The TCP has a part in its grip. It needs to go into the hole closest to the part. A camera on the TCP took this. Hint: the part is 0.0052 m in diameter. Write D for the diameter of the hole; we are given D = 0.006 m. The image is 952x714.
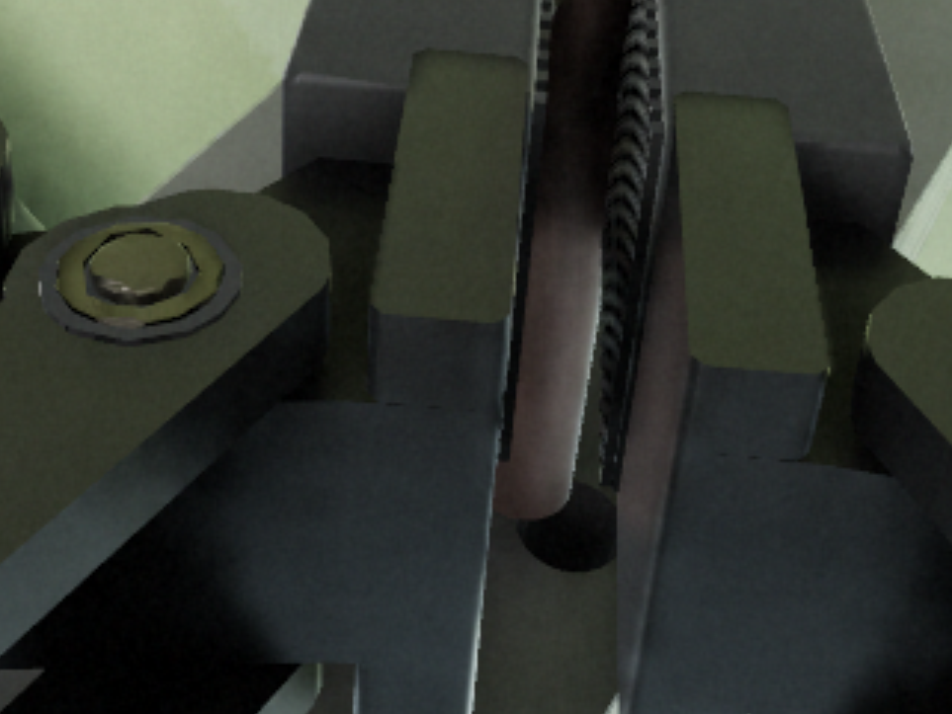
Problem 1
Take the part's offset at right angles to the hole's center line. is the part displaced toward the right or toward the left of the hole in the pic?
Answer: toward the left
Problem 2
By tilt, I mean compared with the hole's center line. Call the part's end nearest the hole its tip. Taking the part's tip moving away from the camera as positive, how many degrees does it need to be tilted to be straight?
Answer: 7°
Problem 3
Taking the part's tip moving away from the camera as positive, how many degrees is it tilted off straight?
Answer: -7°
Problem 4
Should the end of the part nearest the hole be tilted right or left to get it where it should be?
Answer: left
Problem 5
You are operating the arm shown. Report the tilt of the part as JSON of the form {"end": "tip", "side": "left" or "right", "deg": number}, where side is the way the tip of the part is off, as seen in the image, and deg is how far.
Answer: {"end": "tip", "side": "right", "deg": 6}
